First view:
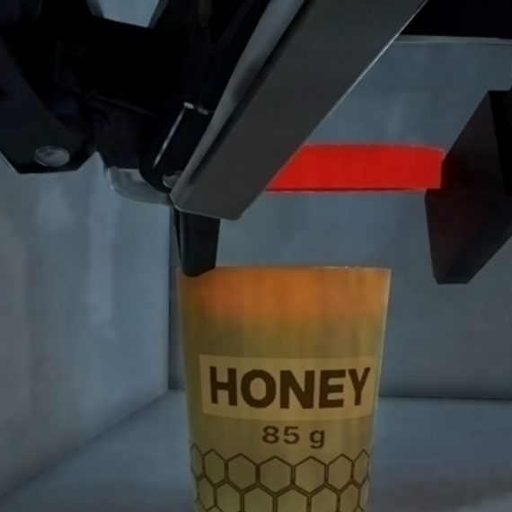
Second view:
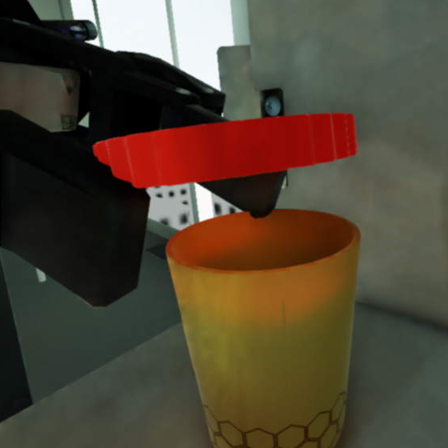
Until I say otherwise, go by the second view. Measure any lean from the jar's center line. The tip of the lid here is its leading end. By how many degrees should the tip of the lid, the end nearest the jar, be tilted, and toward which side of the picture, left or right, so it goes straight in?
4° to the left
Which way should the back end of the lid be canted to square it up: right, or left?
It should be canted right.
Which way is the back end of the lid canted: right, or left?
It's canted left.
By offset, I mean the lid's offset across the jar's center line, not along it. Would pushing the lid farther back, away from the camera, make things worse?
No
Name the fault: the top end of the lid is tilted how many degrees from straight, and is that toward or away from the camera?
4 degrees away from the camera
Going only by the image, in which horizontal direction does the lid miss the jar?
Leftward
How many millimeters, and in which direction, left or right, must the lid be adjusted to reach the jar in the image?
5 mm, right
